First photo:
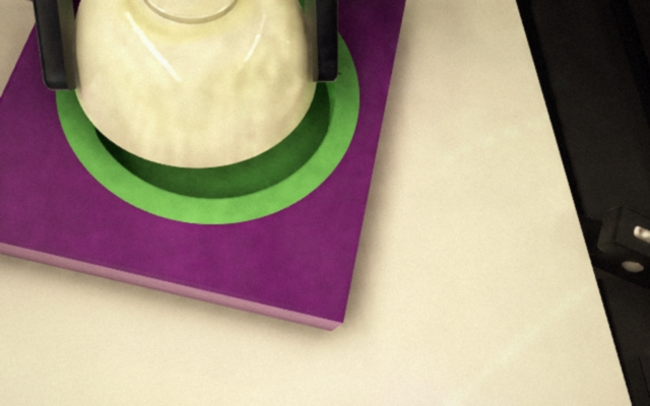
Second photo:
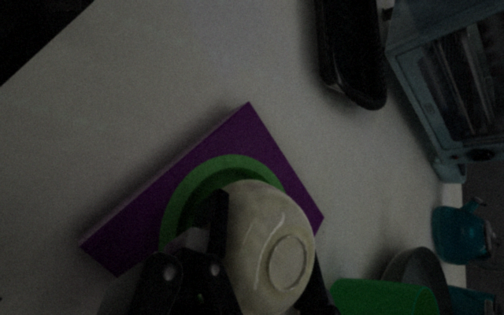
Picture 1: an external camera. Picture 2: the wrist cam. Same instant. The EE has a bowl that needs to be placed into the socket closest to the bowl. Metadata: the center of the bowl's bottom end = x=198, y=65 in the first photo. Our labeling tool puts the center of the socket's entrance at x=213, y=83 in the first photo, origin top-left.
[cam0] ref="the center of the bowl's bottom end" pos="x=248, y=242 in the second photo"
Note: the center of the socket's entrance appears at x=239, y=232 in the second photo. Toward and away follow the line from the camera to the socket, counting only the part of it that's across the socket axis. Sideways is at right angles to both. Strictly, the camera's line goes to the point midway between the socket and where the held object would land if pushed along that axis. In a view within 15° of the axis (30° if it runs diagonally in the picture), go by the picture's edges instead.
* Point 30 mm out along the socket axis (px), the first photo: x=211, y=33
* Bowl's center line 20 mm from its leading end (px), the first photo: x=194, y=25
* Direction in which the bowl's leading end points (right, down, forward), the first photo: [-0.13, 0.42, 0.90]
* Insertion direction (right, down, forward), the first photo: [-0.15, 0.32, 0.93]
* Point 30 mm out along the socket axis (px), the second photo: x=271, y=239
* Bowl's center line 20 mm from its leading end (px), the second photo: x=268, y=251
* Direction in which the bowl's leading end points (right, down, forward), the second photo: [-0.59, 0.03, 0.81]
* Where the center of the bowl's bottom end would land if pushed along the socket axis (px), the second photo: x=242, y=241
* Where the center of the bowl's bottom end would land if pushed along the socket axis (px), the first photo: x=199, y=73
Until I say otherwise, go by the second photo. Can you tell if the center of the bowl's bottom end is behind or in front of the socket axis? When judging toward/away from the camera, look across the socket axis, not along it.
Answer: Behind
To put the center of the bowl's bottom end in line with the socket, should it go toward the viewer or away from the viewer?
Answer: Toward
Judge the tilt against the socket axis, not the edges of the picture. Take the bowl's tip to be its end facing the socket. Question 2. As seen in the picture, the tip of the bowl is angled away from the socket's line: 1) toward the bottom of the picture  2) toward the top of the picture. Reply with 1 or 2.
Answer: 2
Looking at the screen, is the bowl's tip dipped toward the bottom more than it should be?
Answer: No
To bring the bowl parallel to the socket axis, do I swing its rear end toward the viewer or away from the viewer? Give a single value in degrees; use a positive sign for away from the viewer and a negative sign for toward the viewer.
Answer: 1
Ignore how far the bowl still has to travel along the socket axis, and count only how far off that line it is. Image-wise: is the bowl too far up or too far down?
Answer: Too far down
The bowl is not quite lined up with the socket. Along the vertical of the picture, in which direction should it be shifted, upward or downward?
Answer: Upward
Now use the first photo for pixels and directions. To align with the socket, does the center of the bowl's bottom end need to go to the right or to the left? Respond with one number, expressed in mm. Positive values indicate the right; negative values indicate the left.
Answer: 5
